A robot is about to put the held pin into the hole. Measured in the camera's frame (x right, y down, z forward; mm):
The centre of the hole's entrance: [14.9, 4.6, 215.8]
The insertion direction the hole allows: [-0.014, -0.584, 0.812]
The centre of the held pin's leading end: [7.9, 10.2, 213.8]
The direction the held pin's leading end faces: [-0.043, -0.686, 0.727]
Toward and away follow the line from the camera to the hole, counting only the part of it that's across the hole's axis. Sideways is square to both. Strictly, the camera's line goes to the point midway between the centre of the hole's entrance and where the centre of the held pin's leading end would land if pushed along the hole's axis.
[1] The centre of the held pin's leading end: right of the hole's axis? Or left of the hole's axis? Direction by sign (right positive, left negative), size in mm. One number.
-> -7.4
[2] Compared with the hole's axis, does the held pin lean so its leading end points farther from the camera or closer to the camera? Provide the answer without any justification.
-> closer
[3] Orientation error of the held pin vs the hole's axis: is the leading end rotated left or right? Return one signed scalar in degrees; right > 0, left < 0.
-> -1
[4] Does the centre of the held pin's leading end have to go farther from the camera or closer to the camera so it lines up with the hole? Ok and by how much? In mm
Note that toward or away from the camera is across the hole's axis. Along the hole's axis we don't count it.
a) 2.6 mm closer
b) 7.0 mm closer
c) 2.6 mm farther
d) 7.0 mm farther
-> a
